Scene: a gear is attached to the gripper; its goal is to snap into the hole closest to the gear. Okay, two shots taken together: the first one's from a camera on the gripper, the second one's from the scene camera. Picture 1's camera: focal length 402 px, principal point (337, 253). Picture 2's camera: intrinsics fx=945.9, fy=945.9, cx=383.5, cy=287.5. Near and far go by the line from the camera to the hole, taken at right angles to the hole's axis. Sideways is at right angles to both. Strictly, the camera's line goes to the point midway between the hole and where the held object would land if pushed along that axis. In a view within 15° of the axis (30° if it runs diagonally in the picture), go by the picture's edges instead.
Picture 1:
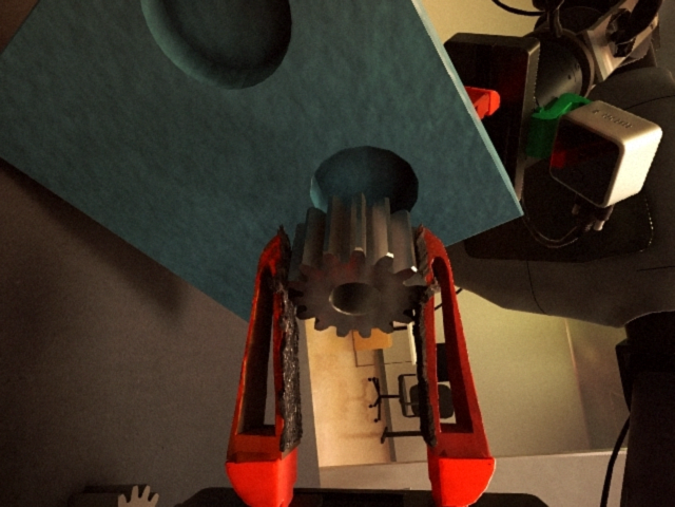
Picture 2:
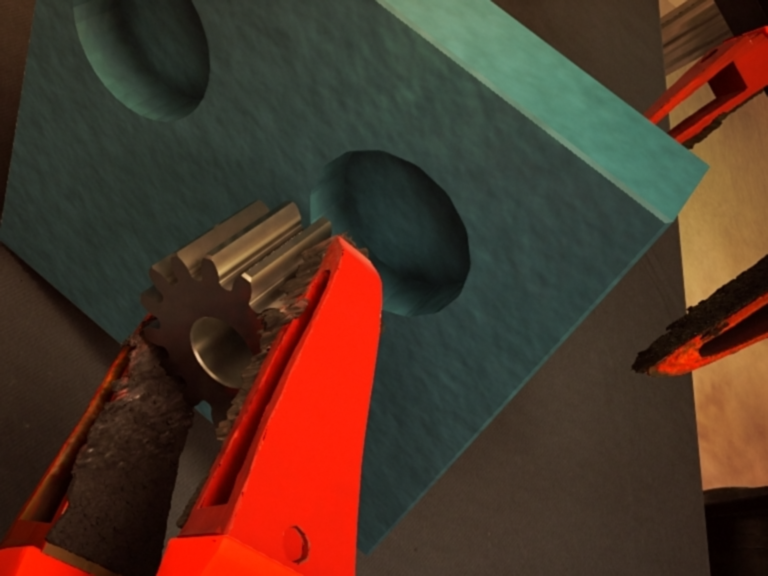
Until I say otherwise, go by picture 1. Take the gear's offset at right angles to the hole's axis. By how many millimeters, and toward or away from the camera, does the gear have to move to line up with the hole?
2.7 mm away from the camera.

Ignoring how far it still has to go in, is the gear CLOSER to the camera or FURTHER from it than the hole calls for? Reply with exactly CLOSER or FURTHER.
CLOSER

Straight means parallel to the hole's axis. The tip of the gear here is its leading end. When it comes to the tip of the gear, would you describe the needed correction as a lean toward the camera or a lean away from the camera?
Toward

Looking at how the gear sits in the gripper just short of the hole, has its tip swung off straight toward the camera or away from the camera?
Its tip has swung 2° away from the camera.

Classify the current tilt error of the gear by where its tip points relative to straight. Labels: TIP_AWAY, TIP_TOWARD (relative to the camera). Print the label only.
TIP_AWAY

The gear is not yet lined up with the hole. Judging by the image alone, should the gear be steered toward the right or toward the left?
Toward the right

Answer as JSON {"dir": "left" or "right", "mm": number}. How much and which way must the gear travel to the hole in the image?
{"dir": "right", "mm": 2.6}

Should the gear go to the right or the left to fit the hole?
It should go to the right.
